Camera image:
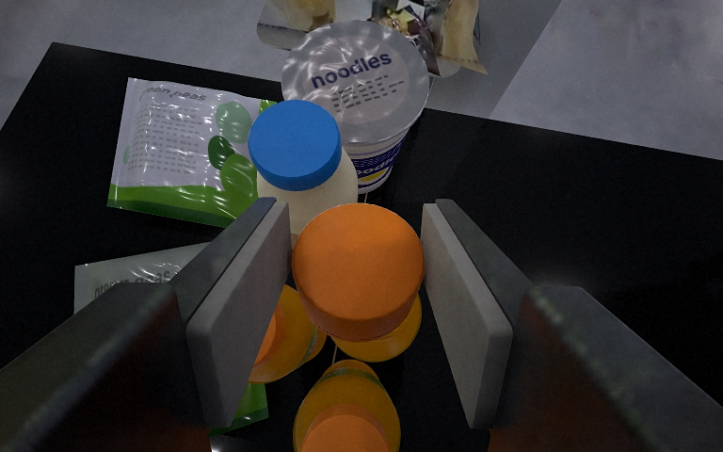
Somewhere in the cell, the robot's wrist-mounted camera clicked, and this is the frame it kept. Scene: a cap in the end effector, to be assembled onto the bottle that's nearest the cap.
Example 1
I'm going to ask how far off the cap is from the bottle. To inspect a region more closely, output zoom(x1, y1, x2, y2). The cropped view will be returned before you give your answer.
zoom(270, 160, 450, 340)
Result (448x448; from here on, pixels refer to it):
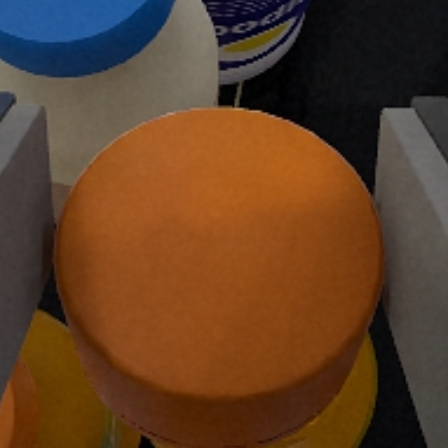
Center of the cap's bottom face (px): (217, 308)
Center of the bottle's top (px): (269, 356)
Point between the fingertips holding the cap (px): (213, 183)
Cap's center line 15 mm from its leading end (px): (220, 248)
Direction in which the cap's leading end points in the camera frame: [-0.03, 0.53, 0.84]
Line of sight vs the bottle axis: 6°
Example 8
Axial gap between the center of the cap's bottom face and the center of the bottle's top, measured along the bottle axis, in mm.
Hard to tell when looking along the axis: probably 27 to 42 mm. A look from the side would settle it.
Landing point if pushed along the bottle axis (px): (214, 342)
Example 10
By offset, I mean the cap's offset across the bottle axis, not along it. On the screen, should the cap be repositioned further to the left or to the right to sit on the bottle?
It should be repositioned further to the right.
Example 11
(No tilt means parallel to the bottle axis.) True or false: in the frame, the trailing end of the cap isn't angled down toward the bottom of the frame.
True
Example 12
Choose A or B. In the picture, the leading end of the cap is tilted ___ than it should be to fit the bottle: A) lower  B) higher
A
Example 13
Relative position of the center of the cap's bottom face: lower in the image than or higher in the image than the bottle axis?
Higher
